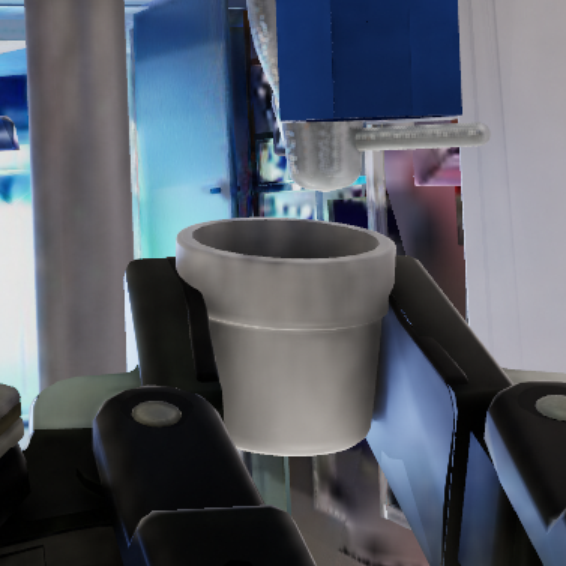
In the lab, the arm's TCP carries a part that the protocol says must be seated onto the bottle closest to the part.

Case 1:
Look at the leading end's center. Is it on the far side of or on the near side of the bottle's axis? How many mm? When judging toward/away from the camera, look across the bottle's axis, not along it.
Can't tell exactly from this view: somewhere between 1.0 mm to the far side and 18.0 mm to the far side. A closer look or another angle would help.
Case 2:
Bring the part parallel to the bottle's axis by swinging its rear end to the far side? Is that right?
No
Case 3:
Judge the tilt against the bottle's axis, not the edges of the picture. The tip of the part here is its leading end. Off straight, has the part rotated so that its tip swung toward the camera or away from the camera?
Toward the camera
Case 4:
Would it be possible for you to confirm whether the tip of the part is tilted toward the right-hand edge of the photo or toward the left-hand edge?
It is tilted toward the right-hand edge.
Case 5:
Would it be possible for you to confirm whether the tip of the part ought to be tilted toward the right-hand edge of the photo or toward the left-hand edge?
It ought to be tilted toward the left-hand edge.
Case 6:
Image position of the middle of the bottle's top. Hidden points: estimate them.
(368, 119)
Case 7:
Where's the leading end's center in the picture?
(284, 237)
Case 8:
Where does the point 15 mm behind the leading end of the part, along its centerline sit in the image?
(280, 361)
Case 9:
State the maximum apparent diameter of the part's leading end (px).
220 px
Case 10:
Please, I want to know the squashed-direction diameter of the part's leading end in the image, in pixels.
45 px
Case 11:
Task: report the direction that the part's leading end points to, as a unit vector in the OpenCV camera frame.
[0.01, -0.99, -0.12]
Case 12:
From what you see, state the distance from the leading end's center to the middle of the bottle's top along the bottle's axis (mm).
13.1 mm
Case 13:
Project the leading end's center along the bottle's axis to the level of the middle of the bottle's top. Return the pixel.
(279, 126)
